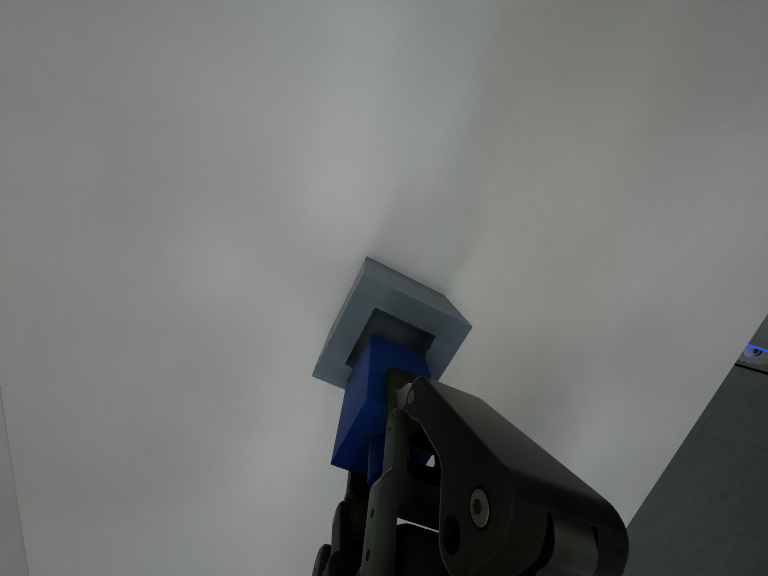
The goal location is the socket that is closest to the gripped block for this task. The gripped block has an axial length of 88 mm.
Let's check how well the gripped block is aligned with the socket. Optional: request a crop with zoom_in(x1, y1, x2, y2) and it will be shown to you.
zoom_in(300, 280, 490, 470)
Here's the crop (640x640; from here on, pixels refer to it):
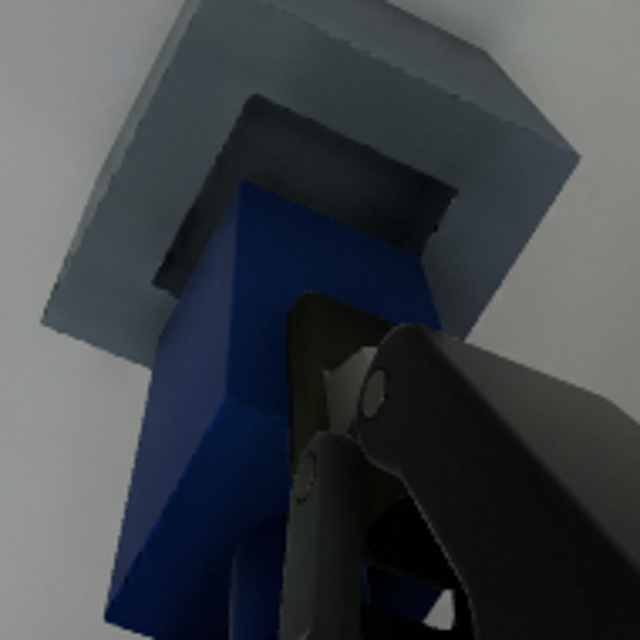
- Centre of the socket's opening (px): (303, 238)
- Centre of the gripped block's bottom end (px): (287, 298)
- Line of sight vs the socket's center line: 29°
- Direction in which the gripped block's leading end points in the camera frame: [-0.02, -0.27, 0.96]
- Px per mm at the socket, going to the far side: 4.1
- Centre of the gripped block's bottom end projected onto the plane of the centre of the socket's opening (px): (287, 296)
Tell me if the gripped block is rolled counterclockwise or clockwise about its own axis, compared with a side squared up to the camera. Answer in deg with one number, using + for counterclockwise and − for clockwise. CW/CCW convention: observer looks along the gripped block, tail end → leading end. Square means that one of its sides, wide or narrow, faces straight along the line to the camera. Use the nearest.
-28
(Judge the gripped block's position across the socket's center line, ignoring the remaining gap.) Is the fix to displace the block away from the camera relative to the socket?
No
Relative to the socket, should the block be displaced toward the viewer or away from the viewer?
Toward the viewer
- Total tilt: 1°
